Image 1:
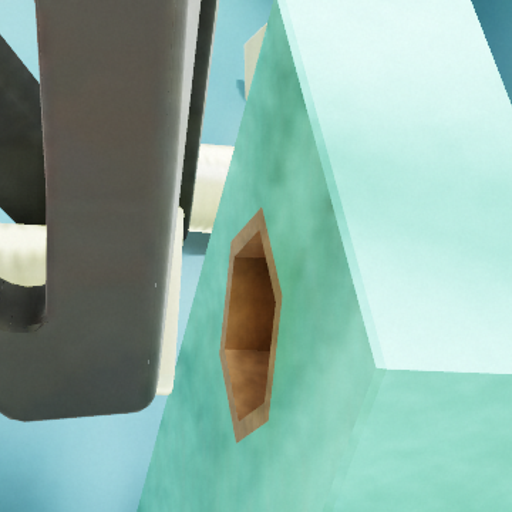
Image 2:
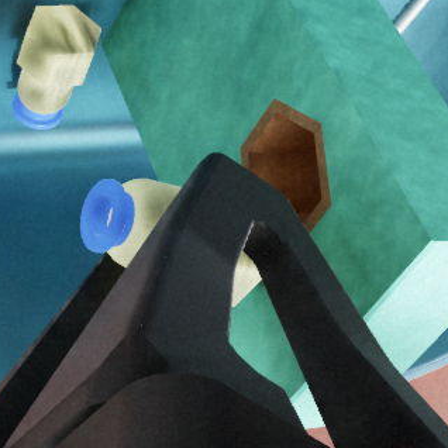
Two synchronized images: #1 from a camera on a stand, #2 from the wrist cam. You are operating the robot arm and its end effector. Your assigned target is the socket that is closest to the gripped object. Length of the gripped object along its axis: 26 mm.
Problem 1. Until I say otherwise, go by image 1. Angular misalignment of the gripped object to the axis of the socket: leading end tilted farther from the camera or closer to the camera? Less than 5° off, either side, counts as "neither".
Closer
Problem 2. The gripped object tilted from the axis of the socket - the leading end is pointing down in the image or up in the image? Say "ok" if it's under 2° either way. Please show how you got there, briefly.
Leading end at (178, 302)
10 mm back along its center line: (73, 295)
If it were straight, that would be at (74, 298)
The difference has a component of 2.6 px up in the image
At about 10.43 px/mm, that's 2.6 / 10.43 = 0.2 mm
Its back end leans asin(0.2 / 10) = 1° that way, so its leading end points down in the image
Answer: ok
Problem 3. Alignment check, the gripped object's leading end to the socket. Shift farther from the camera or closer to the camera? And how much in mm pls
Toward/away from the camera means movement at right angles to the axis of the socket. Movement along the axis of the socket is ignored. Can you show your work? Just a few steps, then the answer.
Image 1: leading end at (178, 302), socket at (248, 326)
Image 2: leading end at (238, 245), socket at (283, 174)
Let g be the gap along the axis, d the offset away from image 1's camera, and s the offset downward in image 1
s ≈ -2.1 mm
In image 1 it looks 6.7 mm out along the axis: 0.97 g + 0.25 d = 6.7
In image 2 it looks 10.9 mm across the axis (down is positive): -1.0 d - 0.09 s = 10.9
Solving: g = 9.7 mm, d = -10.7 mm
Answer: Farther, 10.7 mm
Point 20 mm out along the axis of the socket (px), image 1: (53, 318)
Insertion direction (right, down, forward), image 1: [1.00, 0.04, 0.06]
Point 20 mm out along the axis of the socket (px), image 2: (178, 174)
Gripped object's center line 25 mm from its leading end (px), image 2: (104, 215)
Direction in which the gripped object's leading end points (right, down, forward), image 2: [0.81, 0.28, 0.51]
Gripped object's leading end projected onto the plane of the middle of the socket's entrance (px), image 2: (288, 244)
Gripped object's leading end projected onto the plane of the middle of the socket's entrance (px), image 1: (277, 306)
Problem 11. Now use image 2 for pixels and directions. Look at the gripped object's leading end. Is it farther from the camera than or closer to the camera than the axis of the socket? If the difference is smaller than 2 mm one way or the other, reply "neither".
neither
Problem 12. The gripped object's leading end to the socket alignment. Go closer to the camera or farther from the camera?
Farther
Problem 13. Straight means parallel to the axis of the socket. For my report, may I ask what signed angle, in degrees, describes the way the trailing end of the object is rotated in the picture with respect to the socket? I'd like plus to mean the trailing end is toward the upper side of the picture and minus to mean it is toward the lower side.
+11°
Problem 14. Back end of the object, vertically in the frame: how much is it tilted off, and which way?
11°, up
